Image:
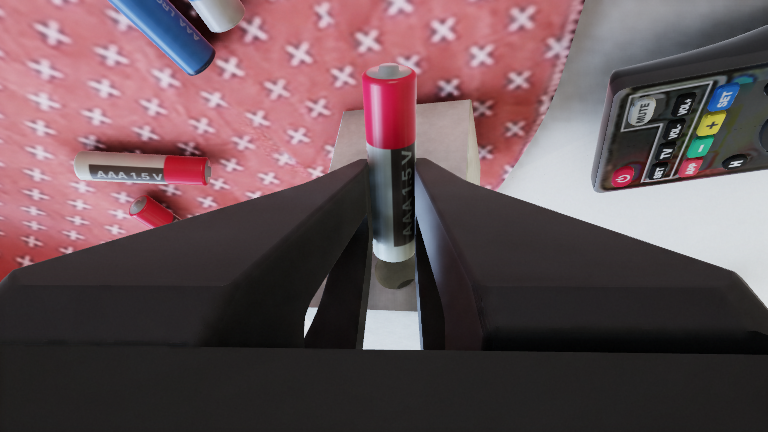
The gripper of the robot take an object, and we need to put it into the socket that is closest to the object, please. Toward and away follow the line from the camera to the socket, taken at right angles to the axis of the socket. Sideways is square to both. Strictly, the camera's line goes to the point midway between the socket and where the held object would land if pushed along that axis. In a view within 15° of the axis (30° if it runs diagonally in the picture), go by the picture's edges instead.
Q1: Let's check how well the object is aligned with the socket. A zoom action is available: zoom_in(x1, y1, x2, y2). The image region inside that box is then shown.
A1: zoom_in(270, 90, 530, 350)
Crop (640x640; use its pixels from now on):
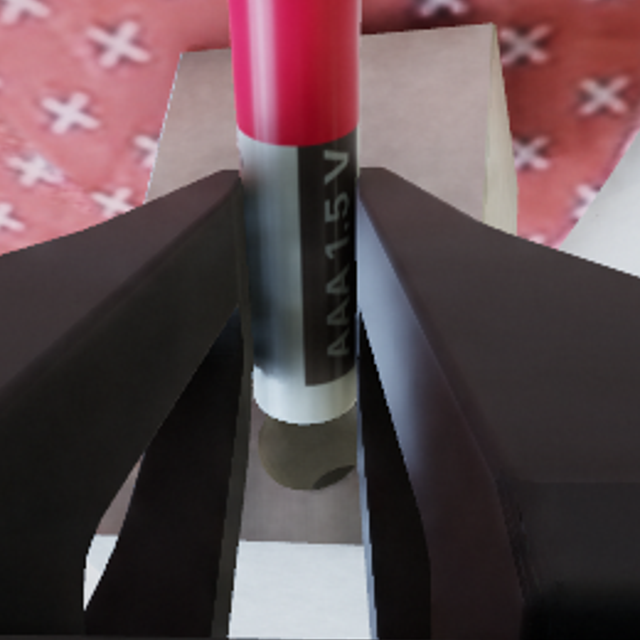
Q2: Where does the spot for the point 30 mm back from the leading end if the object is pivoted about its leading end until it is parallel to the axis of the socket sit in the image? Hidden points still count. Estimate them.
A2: (213, 210)
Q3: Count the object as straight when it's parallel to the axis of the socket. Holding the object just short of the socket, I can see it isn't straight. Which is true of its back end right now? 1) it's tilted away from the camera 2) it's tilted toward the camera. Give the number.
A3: 1
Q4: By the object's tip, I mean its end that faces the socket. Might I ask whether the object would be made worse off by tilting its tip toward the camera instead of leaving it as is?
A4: Yes
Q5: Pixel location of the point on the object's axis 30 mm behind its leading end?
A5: (297, 114)
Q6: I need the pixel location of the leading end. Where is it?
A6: (306, 394)
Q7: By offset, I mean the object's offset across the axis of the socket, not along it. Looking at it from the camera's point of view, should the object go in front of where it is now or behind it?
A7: front
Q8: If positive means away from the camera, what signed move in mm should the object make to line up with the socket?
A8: -2.1 mm
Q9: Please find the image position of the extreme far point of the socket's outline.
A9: (289, 396)
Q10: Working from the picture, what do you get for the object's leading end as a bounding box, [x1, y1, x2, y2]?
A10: [254, 361, 359, 428]
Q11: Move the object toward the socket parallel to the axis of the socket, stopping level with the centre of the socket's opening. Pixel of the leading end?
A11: (317, 415)
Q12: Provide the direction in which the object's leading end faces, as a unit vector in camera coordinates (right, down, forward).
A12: [0.04, 0.82, 0.58]
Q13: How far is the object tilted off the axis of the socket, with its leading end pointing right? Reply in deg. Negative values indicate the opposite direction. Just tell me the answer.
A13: -19
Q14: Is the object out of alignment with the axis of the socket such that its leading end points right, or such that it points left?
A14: Left
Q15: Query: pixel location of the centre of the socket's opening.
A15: (311, 438)
